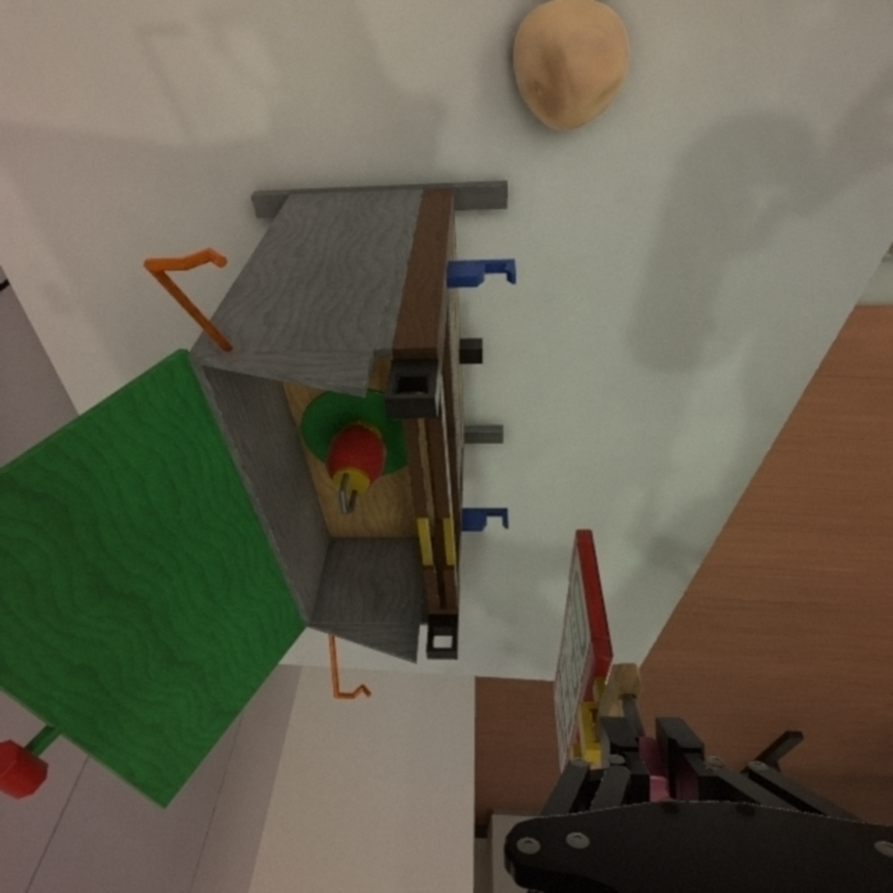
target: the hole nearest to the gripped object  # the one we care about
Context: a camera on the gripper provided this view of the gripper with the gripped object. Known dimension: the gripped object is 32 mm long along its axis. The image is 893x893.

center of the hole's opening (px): (626, 697)
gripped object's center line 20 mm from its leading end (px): (640, 750)
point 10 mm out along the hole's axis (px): (632, 727)

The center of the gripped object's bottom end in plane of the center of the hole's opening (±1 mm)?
yes
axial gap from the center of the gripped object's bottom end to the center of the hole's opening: 0.8 mm
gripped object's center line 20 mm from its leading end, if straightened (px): (638, 758)
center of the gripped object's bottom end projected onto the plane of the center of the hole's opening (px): (626, 692)

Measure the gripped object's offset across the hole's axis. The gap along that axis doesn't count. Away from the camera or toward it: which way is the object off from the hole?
toward

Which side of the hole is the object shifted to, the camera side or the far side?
The camera side, 3.6 mm.

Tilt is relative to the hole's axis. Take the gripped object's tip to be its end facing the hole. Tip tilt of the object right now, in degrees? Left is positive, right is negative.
+4°

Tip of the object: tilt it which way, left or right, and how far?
4° to the right

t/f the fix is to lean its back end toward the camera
false

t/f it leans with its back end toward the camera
true
